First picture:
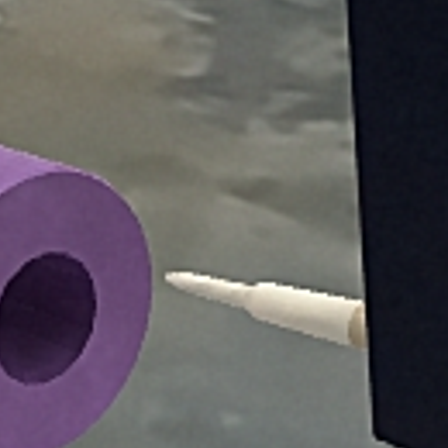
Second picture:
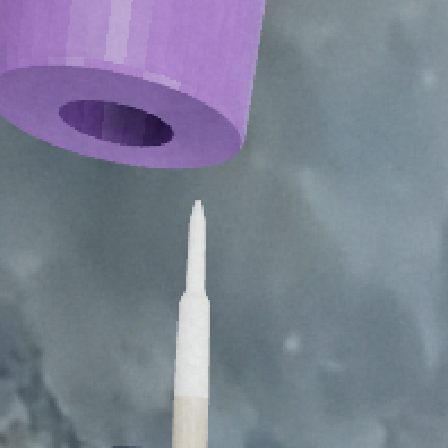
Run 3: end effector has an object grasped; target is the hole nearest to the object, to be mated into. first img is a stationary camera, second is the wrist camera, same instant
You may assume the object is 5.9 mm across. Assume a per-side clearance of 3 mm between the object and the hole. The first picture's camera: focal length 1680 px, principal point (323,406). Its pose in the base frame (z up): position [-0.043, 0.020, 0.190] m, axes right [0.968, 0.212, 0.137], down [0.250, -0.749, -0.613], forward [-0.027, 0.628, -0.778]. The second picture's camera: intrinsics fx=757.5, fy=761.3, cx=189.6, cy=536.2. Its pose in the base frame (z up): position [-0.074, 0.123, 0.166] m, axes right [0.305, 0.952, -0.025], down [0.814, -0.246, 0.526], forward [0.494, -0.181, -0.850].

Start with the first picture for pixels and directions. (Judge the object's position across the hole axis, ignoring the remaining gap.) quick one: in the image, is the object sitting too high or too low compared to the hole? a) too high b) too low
a
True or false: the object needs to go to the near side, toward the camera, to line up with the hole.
True
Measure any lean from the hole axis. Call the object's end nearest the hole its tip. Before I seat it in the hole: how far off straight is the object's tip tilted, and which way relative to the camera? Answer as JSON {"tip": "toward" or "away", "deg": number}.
{"tip": "toward", "deg": 5}
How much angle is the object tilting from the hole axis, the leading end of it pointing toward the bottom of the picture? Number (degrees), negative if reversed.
4
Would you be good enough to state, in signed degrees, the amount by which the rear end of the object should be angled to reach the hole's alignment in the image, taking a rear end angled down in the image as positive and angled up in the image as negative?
+4°
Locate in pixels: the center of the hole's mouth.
(45,319)
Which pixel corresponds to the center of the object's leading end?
(167,277)
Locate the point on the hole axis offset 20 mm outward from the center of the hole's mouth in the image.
(214,383)
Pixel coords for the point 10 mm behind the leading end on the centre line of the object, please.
(260,300)
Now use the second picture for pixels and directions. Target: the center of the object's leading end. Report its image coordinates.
(198,201)
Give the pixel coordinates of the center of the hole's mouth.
(116,124)
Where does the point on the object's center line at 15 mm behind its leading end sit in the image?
(193,349)
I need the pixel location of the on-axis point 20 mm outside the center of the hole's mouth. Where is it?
(92,324)
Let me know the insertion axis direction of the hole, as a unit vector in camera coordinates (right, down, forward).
[0.15, -0.97, -0.17]
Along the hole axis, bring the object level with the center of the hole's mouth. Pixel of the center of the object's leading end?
(206,139)
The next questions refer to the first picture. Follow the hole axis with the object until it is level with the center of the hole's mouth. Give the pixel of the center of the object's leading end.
(119,261)
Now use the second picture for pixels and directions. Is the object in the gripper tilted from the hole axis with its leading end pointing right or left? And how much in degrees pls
7° left
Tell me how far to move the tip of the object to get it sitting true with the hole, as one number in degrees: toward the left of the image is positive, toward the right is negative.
-7°
